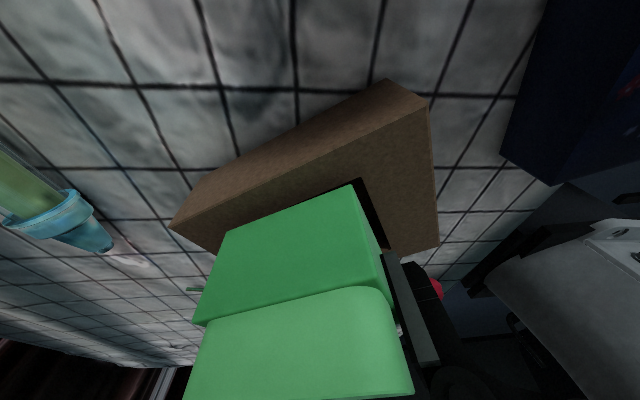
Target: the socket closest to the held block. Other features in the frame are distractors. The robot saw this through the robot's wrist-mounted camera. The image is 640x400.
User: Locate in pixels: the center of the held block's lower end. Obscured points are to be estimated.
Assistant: [314, 246]
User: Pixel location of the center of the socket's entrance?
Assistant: [324, 239]
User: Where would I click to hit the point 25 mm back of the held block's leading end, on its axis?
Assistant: [315, 295]
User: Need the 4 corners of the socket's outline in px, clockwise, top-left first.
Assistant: [240, 227], [361, 176], [391, 249], [303, 277]
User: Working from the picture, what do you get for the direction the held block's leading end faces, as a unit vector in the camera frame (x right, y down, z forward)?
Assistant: [-0.05, -0.67, 0.74]
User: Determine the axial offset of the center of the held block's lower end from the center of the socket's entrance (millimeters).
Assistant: 9 mm
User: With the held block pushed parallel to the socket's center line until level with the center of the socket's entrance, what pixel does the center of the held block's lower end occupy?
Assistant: [313, 232]
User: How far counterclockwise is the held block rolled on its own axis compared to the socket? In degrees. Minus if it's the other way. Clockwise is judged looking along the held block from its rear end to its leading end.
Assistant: -1
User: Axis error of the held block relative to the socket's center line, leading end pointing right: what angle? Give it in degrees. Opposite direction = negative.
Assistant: +1
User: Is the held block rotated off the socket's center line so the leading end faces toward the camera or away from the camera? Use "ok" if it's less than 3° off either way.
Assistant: ok
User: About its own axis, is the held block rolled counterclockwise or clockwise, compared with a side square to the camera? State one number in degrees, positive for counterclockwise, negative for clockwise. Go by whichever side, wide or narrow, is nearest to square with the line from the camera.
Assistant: +25
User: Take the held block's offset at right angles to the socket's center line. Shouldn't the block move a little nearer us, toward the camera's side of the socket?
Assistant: No
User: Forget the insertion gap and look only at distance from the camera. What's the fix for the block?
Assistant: Move it away from the camera.
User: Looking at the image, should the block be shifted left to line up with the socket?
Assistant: No
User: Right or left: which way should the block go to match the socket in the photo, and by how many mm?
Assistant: Right, 6 mm
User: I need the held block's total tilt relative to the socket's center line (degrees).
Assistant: 1°
